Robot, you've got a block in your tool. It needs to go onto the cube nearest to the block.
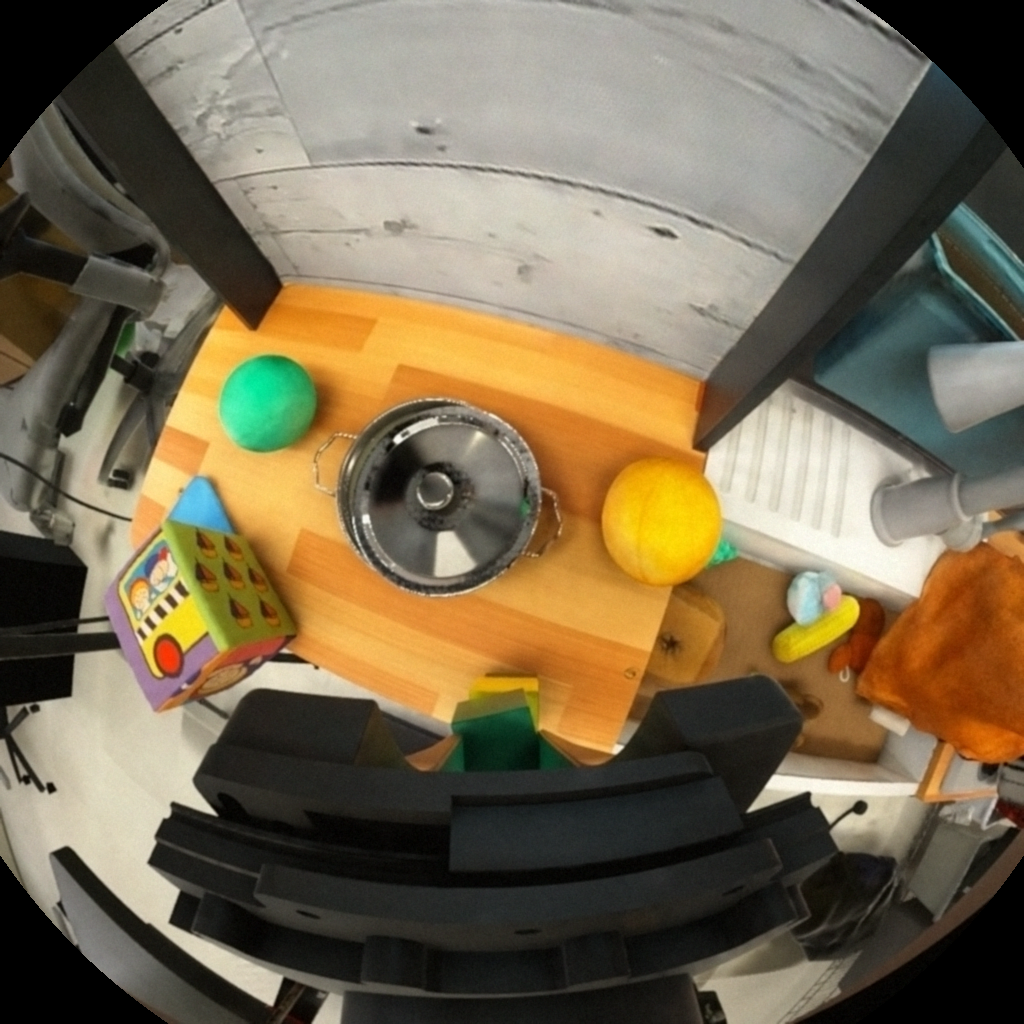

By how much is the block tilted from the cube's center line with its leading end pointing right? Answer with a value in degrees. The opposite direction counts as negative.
-5
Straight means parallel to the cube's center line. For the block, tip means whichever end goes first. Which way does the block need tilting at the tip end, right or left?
Right
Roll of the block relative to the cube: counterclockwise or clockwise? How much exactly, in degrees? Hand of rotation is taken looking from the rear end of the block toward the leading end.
14 deg counterclockwise
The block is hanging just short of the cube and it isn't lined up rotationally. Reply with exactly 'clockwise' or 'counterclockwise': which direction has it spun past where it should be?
counterclockwise
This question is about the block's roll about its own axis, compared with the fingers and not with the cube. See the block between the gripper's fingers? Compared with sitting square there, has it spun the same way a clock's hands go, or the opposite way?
It has spun the opposite way to a clock's hands, by 13°.
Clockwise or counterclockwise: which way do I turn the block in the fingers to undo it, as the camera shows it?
clockwise
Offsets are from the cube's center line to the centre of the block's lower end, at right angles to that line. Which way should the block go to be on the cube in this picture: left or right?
right
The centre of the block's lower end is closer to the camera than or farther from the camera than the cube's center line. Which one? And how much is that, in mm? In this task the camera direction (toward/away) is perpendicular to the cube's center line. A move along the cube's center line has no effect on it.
0.7 mm farther
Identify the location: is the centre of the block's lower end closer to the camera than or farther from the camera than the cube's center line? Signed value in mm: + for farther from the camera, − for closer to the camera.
0.7
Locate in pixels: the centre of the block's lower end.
(498,725)
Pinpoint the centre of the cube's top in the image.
(503,723)
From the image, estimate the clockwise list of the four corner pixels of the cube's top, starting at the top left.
(468,690), (538,691), (537,755), (469,753)
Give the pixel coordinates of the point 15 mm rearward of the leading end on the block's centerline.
(498,737)
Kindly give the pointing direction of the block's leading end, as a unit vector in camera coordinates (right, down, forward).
[-0.04, 0.17, 0.99]
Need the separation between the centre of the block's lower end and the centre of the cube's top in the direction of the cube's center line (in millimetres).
1.7
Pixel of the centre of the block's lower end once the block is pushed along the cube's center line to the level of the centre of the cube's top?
(498,724)
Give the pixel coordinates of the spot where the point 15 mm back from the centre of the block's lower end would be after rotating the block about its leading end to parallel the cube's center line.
(495,737)
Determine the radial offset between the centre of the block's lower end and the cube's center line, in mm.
1.9
